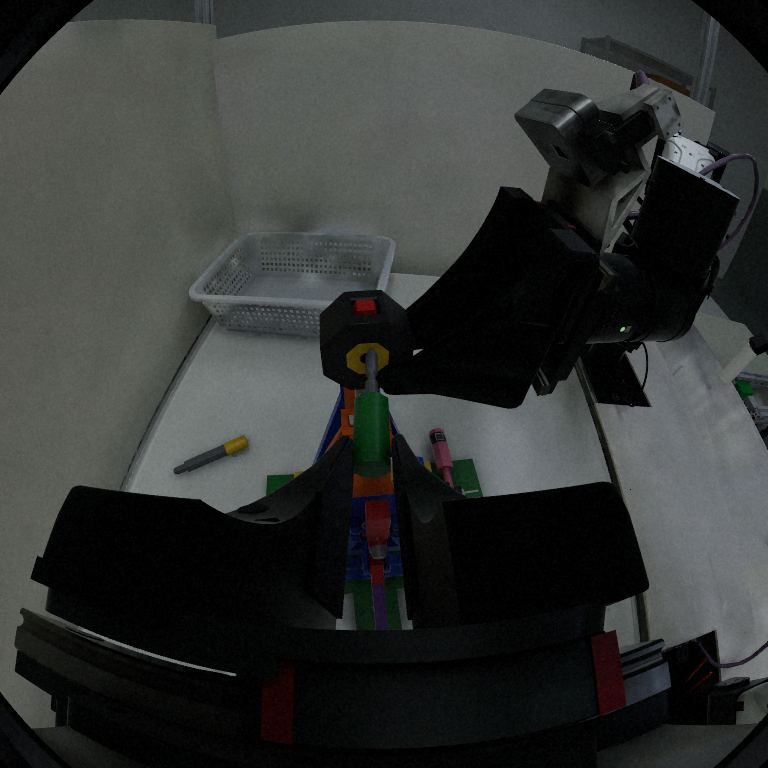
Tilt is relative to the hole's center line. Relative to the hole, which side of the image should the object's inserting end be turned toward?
Left
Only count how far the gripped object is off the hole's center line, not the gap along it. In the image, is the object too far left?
No
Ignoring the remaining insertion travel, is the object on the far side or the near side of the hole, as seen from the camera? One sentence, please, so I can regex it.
It is on the near side.
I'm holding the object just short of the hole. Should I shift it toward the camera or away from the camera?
I should shift it away from the camera.
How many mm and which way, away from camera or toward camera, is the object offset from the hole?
7 mm toward the camera.
